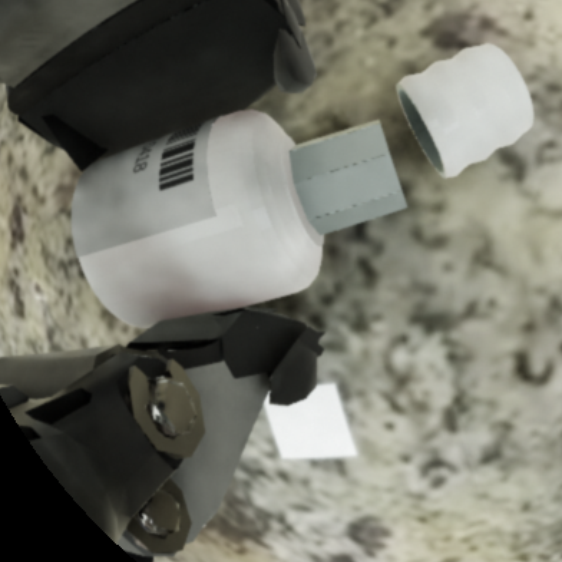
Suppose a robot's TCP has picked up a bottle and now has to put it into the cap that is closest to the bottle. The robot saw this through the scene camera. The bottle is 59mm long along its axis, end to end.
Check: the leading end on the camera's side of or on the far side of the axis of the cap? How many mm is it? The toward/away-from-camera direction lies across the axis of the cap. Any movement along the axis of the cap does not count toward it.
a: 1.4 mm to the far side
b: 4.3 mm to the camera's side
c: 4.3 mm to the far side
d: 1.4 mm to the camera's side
b
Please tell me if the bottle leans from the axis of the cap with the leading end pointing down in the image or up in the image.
Down
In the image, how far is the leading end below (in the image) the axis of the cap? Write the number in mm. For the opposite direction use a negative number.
+2.6
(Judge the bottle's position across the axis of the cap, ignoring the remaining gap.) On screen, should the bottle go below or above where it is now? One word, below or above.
above
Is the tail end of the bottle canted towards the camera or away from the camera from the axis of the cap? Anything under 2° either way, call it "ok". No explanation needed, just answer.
Away
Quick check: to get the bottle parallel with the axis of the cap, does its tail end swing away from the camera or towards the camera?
Towards
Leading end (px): x=392, y=162
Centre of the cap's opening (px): x=420, y=131
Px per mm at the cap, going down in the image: 5.4
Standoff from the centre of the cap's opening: 7.6 mm
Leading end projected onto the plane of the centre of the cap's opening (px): x=430, y=142
